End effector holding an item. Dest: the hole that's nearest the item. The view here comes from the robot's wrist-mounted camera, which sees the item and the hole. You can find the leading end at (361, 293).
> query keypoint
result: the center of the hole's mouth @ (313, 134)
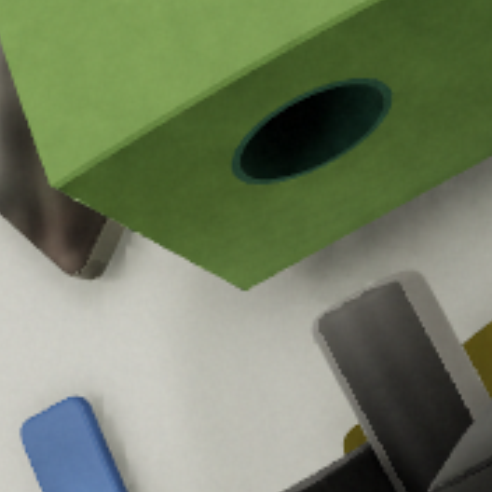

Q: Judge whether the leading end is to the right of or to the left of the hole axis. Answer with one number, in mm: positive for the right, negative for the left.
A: -4.1

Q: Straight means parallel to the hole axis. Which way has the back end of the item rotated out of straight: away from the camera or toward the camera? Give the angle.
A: Away from the camera, 9°

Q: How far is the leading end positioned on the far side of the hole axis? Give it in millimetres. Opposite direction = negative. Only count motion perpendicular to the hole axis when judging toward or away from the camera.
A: 0.2

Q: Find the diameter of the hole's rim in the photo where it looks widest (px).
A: 160 px

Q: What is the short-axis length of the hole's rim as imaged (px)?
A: 66 px

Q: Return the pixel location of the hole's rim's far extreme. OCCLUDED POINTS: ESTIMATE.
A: (326, 161)

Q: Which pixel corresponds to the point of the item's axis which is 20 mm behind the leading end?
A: (436, 432)

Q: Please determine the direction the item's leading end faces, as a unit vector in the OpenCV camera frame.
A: [-0.47, -0.88, 0.09]

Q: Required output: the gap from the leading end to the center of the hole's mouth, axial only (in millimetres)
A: 22.5 mm

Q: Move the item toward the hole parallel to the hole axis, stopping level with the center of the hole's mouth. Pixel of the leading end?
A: (286, 148)
